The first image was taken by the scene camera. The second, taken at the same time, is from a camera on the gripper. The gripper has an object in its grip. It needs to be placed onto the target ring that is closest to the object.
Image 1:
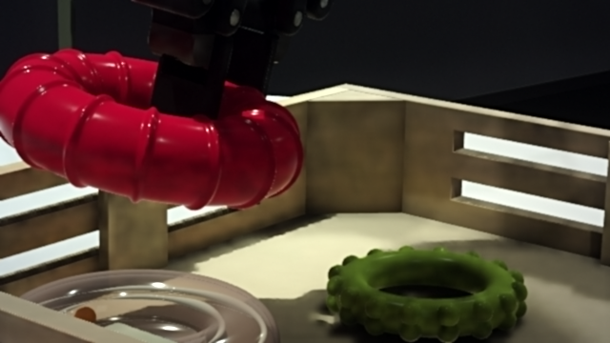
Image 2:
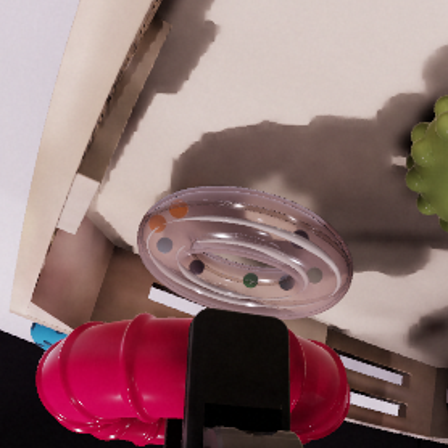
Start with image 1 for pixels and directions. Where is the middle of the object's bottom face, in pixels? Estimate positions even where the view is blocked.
[141, 168]
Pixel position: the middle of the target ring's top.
[134, 305]
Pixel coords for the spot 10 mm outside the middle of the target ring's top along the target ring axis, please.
[134, 273]
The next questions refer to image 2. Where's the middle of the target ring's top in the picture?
[237, 287]
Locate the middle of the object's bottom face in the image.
[196, 353]
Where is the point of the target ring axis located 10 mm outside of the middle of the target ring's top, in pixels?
[231, 311]
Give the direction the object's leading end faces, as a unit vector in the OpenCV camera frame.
[0.01, -0.87, 0.49]
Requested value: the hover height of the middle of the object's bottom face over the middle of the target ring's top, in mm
34.6 mm
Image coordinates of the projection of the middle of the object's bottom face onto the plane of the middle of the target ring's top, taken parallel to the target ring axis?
[220, 256]
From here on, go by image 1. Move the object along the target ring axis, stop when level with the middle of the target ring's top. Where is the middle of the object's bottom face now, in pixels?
[142, 276]
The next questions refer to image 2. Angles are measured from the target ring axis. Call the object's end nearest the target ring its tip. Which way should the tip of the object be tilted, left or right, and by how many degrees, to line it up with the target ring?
Right, 11 degrees
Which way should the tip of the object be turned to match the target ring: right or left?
Right
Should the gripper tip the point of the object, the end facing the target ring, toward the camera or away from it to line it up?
Toward the camera
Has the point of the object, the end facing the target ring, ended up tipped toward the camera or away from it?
Away from it
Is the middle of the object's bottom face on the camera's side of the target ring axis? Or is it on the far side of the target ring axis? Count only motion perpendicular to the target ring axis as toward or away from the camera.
Camera's side
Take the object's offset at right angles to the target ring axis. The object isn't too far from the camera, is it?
No, it isn't.
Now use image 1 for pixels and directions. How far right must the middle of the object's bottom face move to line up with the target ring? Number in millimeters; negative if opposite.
-2.4
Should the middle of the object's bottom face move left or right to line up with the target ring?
Left
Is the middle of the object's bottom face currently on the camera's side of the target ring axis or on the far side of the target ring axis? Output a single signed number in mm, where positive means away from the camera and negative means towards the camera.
26.0
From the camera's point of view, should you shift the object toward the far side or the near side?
The near side
